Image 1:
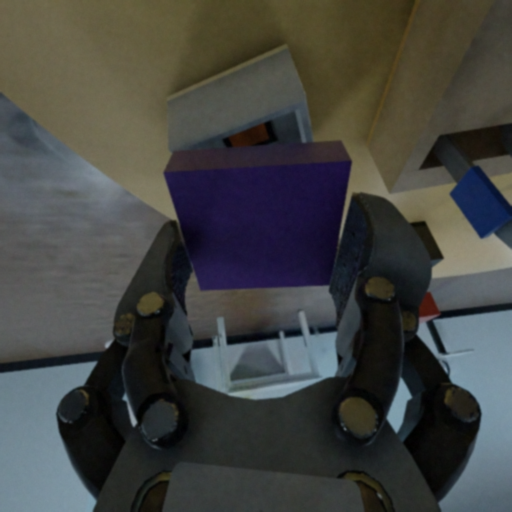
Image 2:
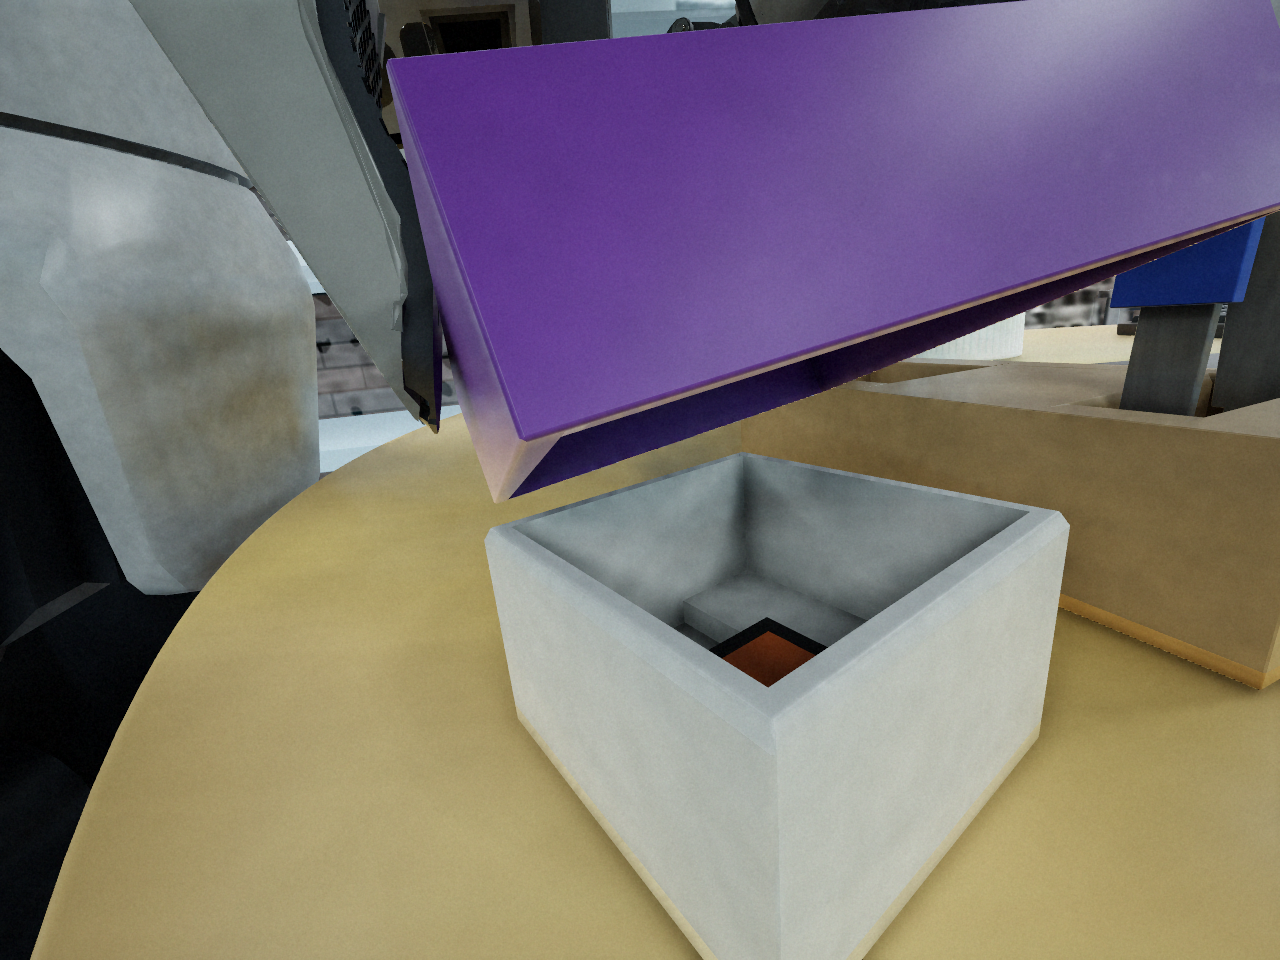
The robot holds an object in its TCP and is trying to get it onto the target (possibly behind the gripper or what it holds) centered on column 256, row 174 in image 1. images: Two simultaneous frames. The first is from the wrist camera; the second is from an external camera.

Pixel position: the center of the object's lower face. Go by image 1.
[260, 214]
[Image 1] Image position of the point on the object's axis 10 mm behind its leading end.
[261, 227]
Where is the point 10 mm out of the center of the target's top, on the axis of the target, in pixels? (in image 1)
[260, 190]
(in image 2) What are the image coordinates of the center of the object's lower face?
[770, 401]
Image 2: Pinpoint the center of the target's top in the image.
[749, 519]
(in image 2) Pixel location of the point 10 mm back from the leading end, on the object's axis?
[742, 321]
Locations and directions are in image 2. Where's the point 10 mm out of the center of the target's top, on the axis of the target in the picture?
[747, 451]
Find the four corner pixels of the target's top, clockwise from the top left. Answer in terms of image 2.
[482, 527], [741, 450], [1070, 510], [773, 731]
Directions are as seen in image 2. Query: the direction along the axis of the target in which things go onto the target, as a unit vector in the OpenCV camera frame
[0.09, 0.95, 0.29]
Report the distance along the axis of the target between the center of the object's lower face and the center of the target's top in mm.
18.0 mm
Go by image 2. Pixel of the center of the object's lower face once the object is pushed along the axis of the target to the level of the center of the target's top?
[773, 539]
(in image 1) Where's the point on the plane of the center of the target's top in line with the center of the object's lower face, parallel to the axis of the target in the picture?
[254, 185]
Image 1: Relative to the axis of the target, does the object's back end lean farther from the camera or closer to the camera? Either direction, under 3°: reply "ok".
Closer
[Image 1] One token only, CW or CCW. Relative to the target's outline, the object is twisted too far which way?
CW
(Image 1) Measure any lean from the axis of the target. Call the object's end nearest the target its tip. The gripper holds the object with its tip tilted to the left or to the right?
The tip is tilted to the right.
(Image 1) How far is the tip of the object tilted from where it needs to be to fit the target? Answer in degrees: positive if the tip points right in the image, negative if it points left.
+6°
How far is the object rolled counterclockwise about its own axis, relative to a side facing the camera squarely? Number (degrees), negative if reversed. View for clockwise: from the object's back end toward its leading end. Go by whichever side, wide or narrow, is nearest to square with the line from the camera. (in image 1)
3
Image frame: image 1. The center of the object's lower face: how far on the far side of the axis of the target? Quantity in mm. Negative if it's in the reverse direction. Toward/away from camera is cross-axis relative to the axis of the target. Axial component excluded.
7.4
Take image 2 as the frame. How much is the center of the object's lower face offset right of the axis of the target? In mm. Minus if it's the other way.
3.0
